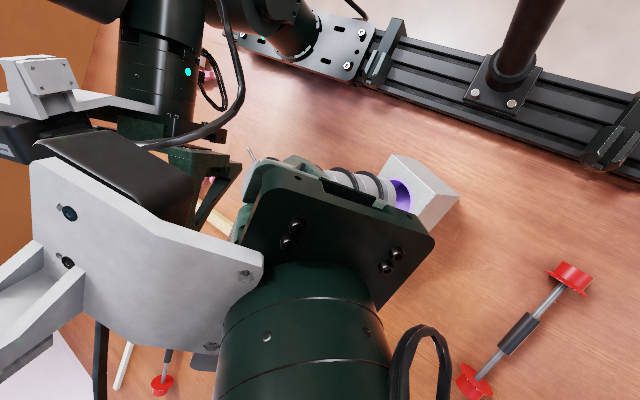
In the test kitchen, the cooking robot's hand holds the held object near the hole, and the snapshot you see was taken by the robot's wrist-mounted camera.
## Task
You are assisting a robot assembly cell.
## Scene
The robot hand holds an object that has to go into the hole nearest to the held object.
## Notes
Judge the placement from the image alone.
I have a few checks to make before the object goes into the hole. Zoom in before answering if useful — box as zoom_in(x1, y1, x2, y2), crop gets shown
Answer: zoom_in(330, 150, 430, 250)
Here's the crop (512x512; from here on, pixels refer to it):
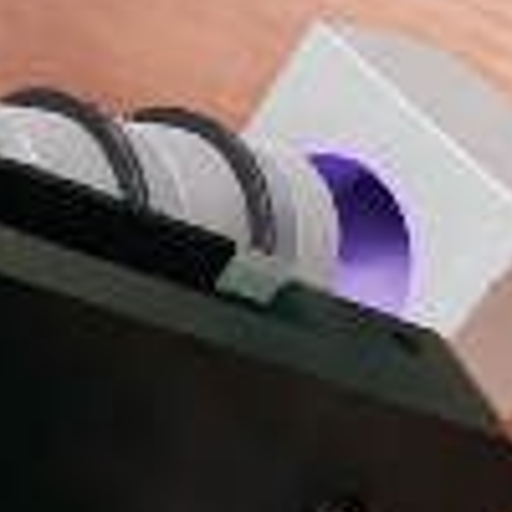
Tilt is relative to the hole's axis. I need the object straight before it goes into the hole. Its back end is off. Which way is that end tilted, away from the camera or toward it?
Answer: Toward the camera.
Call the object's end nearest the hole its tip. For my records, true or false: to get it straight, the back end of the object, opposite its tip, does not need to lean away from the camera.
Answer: False
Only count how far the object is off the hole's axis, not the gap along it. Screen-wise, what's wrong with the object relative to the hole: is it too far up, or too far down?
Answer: It's too far up on the screen.
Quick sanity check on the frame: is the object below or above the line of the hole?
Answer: Above
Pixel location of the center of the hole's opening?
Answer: (315, 265)
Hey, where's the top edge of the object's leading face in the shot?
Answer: (255, 138)
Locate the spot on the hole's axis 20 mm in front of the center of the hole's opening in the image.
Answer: (244, 261)
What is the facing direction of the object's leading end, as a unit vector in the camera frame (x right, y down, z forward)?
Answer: [0.71, 0.01, 0.70]
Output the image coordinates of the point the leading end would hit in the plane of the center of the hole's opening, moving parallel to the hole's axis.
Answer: (312, 243)
